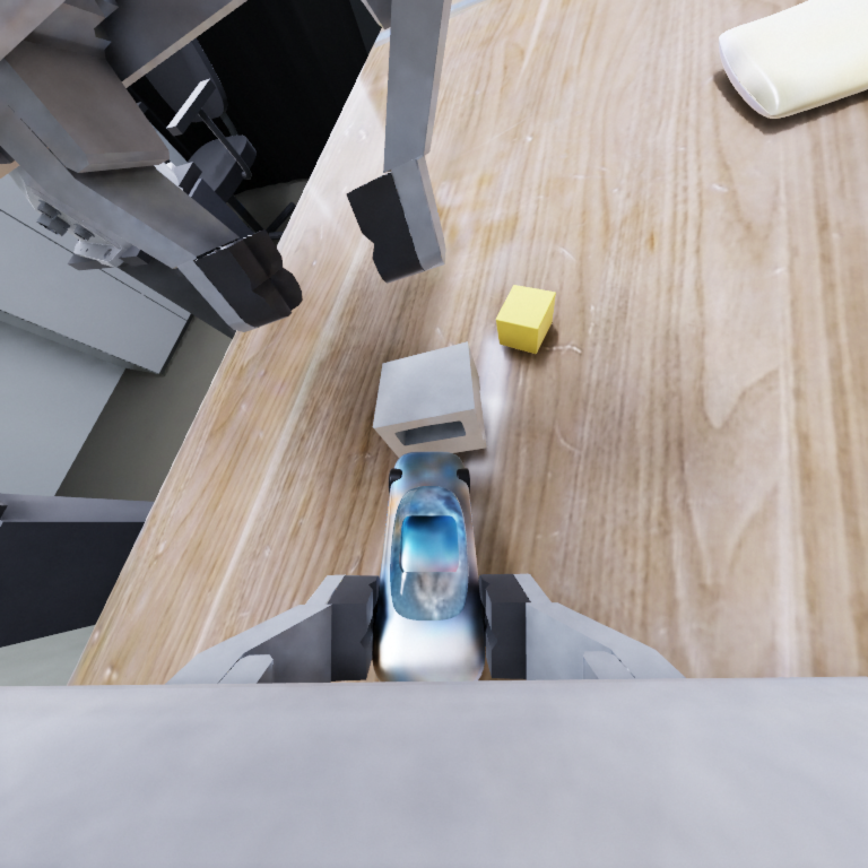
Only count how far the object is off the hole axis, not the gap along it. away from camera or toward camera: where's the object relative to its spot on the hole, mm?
toward camera, 4 mm

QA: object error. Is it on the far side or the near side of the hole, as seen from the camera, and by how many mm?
Near side, 4 mm

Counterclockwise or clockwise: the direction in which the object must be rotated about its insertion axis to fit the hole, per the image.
counterclockwise

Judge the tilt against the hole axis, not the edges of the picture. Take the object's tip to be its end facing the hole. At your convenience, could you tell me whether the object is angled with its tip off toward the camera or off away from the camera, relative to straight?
Away

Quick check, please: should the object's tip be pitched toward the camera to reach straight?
Yes
